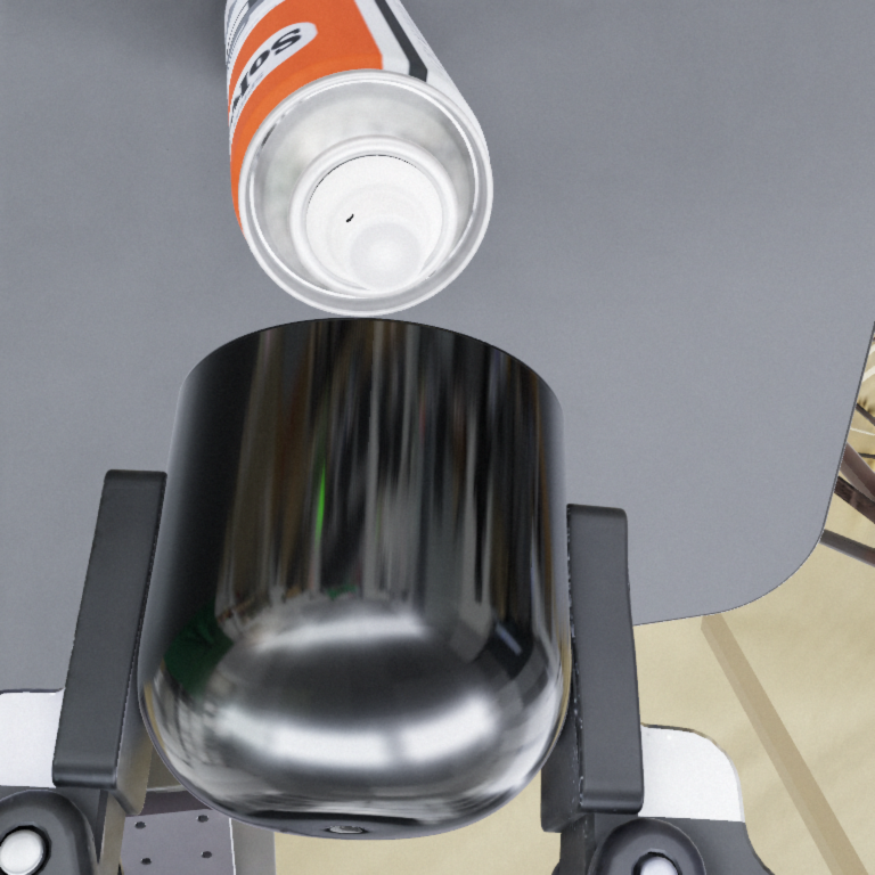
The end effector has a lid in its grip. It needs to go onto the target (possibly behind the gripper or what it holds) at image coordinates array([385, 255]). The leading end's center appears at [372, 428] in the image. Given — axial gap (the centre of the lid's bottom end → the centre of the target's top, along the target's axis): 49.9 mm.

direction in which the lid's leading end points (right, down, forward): [0.03, -0.87, 0.48]
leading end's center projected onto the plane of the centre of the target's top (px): [337, 271]
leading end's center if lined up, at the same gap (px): [434, 408]
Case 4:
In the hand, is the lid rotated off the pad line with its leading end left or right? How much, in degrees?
0 deg
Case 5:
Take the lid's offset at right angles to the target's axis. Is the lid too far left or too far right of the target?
left
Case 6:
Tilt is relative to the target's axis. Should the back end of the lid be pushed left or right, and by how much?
Right, 16°
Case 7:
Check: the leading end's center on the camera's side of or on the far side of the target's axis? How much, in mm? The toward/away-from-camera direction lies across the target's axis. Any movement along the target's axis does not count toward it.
far side, 0.5 mm
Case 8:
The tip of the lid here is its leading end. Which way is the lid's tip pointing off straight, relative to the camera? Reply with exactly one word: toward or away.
toward
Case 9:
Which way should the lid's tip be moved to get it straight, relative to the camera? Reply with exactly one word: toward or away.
away
